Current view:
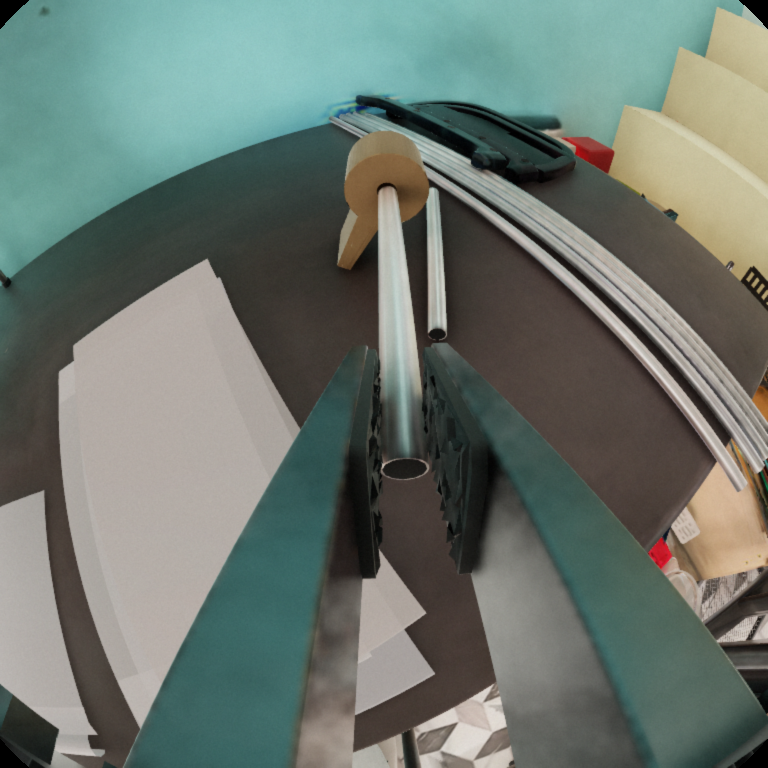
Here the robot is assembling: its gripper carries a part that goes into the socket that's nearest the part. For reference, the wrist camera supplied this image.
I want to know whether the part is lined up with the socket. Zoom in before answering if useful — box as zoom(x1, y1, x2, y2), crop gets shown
zoom(330, 150, 430, 250)
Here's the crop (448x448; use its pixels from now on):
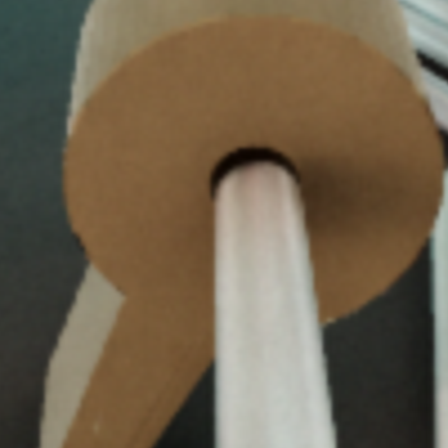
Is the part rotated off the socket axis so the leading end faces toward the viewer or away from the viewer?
away
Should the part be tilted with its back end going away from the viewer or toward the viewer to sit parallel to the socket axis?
away
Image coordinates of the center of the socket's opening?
x=254, y=184
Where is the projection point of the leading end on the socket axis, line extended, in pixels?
x=255, y=199
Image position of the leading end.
x=258, y=200
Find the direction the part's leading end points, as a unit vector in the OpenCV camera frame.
[-0.02, -0.76, 0.65]
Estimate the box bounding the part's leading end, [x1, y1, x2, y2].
[215, 161, 301, 239]
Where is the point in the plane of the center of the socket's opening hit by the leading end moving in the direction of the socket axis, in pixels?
x=257, y=185
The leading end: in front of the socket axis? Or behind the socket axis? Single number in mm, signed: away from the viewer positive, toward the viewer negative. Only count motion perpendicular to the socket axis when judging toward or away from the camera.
0.2
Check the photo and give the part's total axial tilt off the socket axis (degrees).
9°
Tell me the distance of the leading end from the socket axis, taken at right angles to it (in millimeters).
0.4 mm
